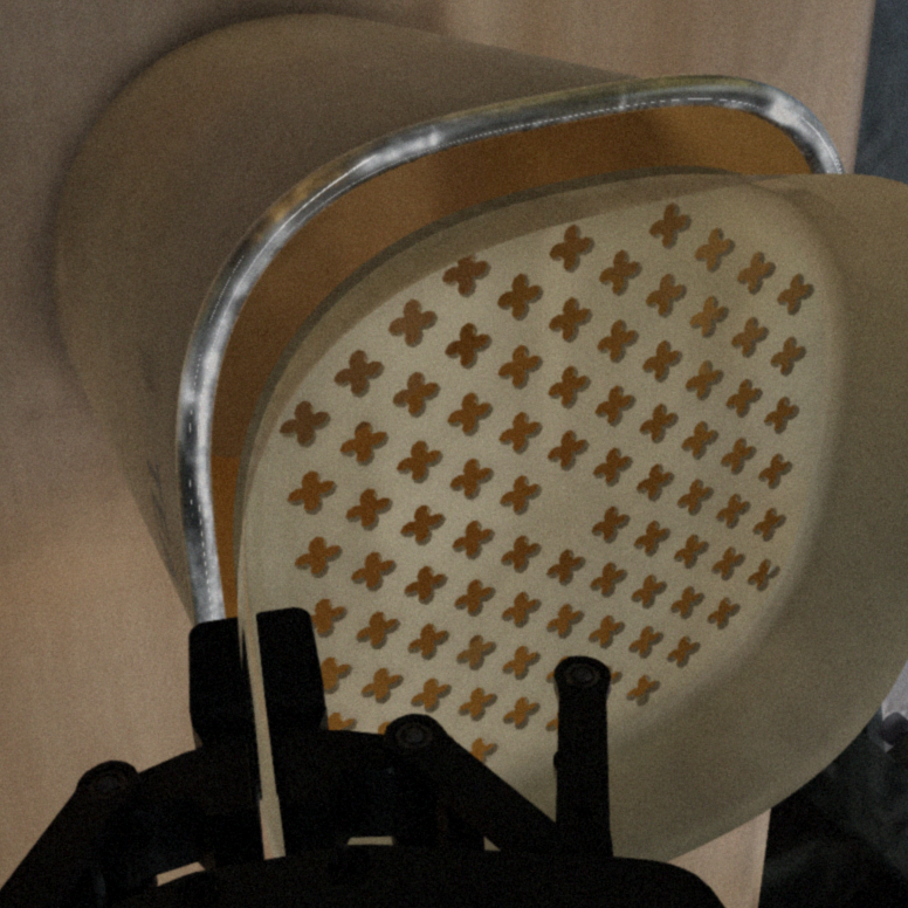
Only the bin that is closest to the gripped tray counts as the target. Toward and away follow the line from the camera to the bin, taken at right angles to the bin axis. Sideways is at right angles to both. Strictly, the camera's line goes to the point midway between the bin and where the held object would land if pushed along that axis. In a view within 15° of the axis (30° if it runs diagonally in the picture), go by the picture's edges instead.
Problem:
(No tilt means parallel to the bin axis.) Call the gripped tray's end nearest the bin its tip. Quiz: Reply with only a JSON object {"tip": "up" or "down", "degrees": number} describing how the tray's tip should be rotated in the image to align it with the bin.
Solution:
{"tip": "down", "degrees": 4}
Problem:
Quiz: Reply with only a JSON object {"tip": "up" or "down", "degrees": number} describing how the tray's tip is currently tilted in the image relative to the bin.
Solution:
{"tip": "up", "degrees": 4}
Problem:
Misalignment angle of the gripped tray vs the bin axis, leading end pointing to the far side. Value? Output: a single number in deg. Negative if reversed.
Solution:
1
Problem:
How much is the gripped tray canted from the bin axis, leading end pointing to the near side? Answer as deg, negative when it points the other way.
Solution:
-1
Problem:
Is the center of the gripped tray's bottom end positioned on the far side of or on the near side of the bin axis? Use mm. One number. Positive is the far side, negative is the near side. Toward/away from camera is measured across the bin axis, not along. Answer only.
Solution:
-5.2
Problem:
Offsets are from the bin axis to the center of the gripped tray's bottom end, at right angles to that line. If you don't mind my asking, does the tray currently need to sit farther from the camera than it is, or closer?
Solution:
farther
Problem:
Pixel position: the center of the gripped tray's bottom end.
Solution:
(562, 507)
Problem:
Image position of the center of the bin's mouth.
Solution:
(562, 478)
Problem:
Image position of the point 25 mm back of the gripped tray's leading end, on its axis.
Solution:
(641, 588)
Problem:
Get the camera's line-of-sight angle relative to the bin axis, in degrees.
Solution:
46°
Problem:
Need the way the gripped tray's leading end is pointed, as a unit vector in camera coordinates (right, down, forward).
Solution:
[-0.40, -0.40, 0.82]
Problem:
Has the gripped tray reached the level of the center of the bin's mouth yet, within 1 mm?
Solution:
No
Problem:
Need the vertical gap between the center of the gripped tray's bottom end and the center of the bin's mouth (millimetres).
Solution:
9.5 mm
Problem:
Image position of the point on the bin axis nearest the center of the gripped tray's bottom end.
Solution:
(591, 503)
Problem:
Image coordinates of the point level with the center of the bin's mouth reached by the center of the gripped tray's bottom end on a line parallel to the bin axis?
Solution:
(533, 482)
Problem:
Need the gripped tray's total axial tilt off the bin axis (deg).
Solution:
4°
